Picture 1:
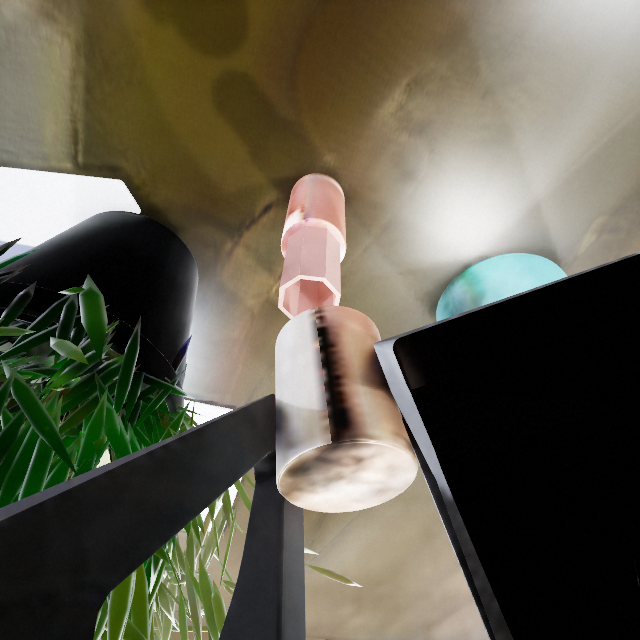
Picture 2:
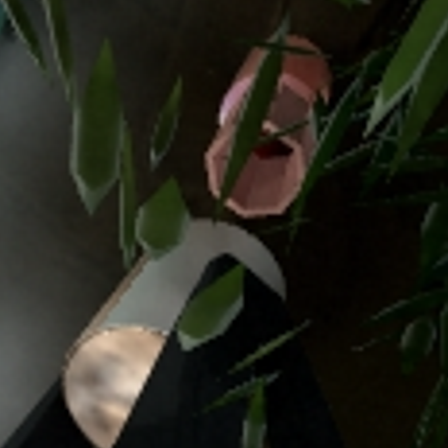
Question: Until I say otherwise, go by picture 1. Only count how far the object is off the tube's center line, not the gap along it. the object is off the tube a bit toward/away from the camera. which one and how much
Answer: toward, 9.9 mm
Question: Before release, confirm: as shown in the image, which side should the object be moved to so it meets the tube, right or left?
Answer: Left
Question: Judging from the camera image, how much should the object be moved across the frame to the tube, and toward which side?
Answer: 5.9 mm toward the left
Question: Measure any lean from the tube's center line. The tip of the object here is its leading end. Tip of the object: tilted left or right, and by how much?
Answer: Left by 7°
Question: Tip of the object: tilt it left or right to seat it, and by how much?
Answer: Right by 7°
